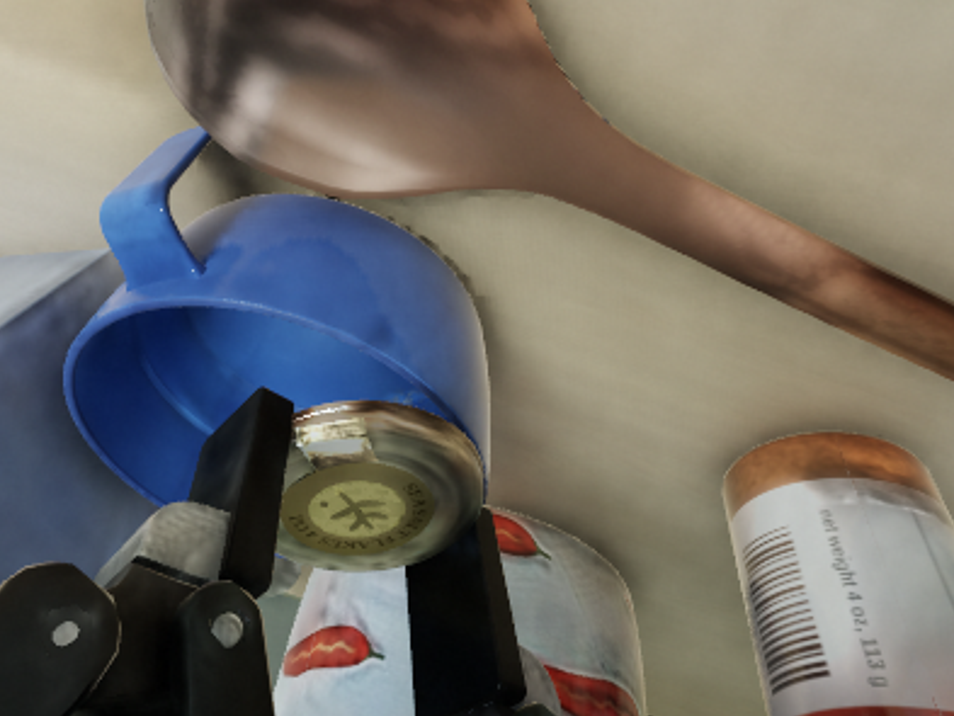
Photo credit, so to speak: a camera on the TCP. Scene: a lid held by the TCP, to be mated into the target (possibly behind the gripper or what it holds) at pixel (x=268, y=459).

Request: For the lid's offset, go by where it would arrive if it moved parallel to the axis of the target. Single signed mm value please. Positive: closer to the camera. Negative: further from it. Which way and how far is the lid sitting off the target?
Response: 29
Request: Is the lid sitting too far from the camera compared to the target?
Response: No
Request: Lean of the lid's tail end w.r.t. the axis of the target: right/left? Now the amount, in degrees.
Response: right, 12°
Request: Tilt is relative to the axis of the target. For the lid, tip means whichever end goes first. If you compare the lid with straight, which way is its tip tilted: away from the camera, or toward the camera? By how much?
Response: Away from the camera, 7 degrees
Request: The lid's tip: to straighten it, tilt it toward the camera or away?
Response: Toward, by 7°.
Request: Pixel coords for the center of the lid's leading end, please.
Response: (360, 481)
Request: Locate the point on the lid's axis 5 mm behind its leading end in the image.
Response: (361, 503)
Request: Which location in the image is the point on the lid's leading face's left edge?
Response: (238, 465)
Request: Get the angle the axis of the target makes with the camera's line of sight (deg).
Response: 61°
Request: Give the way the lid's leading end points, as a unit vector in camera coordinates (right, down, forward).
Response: [-0.03, -0.58, 0.81]
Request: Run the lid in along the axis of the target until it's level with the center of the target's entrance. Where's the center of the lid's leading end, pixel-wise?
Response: (376, 423)
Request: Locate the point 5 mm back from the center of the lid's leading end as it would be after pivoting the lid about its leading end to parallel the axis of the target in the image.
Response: (355, 504)
